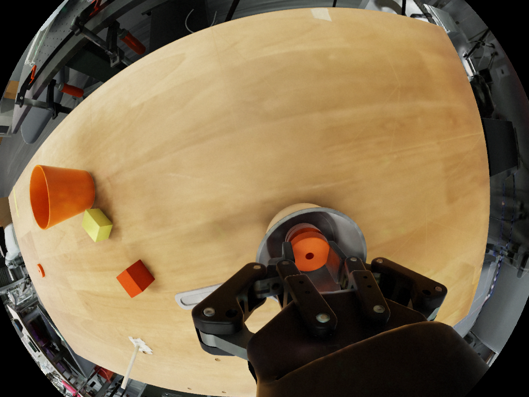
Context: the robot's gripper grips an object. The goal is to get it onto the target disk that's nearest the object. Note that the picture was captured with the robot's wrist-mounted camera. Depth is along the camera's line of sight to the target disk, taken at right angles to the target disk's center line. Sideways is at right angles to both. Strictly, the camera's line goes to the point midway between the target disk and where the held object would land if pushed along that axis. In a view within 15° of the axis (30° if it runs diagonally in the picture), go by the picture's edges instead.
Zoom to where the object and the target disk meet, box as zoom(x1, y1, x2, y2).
zoom(240, 200, 340, 300)
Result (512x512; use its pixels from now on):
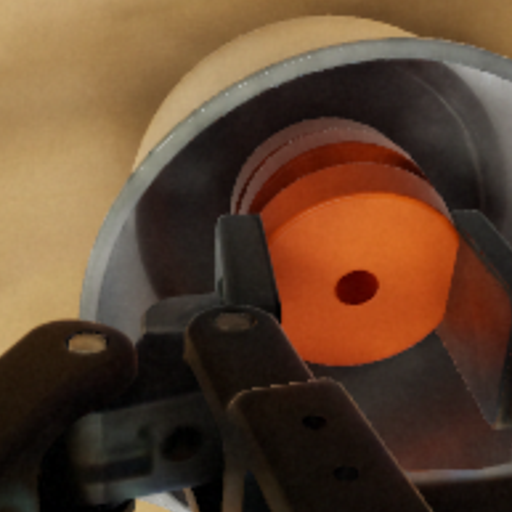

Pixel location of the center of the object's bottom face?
(349, 251)

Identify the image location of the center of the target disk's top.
(344, 241)

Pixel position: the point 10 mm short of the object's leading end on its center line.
(359, 286)

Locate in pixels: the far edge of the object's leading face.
(384, 321)

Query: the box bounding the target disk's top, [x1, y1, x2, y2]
[243, 143, 443, 332]

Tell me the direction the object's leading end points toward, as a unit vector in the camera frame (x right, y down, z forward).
[0.03, -0.36, 0.93]

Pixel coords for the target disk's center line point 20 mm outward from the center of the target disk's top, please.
(366, 288)

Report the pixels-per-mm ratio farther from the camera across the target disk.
5.1

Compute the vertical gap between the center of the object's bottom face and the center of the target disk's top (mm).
4.7 mm

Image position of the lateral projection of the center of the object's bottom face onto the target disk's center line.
(349, 251)

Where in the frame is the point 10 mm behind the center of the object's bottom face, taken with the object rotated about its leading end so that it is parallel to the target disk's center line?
(359, 274)

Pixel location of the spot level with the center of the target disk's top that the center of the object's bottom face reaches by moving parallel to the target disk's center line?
(344, 241)

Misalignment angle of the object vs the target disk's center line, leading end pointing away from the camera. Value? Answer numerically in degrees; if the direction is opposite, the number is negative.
-12

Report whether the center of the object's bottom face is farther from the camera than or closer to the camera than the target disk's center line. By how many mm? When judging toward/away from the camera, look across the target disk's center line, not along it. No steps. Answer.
Closer, 0.2 mm

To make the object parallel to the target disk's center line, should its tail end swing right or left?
Right
